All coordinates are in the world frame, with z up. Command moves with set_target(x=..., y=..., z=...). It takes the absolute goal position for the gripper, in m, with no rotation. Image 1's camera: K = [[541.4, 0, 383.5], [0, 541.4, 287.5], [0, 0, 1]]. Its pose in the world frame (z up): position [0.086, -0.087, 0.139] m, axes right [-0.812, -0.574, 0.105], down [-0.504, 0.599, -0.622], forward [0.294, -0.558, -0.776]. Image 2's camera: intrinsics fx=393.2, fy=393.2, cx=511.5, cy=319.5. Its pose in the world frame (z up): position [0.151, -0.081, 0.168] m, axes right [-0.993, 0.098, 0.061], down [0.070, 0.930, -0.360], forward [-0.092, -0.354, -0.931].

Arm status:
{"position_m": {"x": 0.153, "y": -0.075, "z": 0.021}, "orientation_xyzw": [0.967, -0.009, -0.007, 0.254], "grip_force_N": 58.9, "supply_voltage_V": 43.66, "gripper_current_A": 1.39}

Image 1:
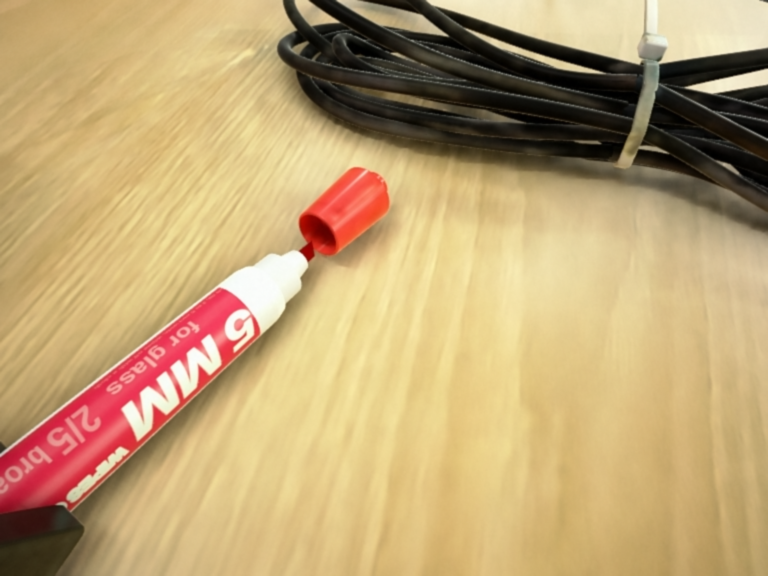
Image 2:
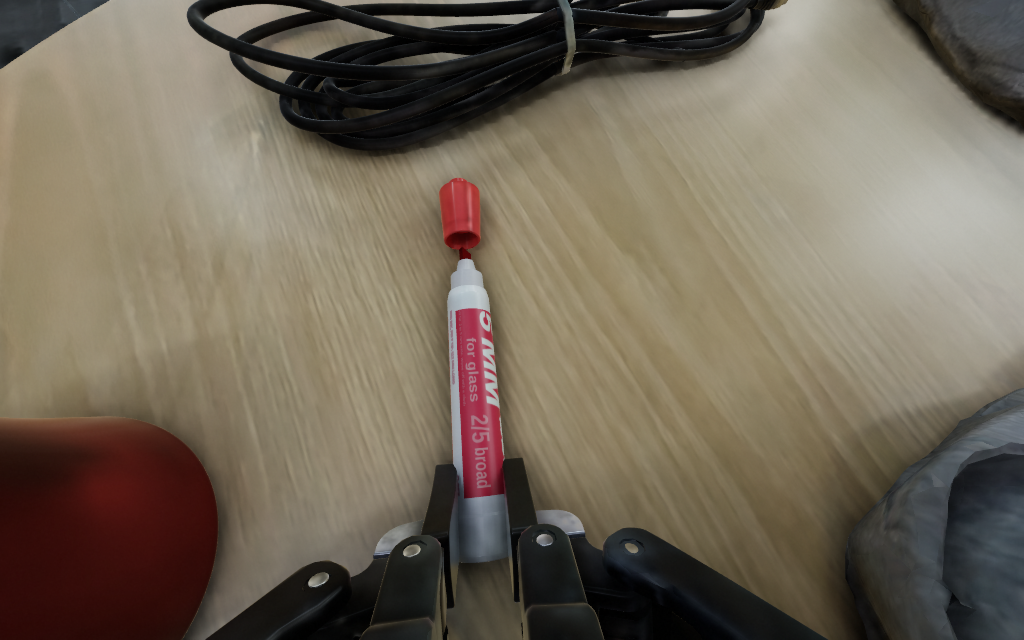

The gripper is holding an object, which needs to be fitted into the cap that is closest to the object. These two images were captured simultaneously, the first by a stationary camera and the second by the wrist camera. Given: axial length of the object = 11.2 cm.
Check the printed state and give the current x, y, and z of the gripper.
{"x": 0.153, "y": -0.075, "z": 0.021}
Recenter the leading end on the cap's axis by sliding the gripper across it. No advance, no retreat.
set_target(x=0.153, y=-0.075, z=0.023)
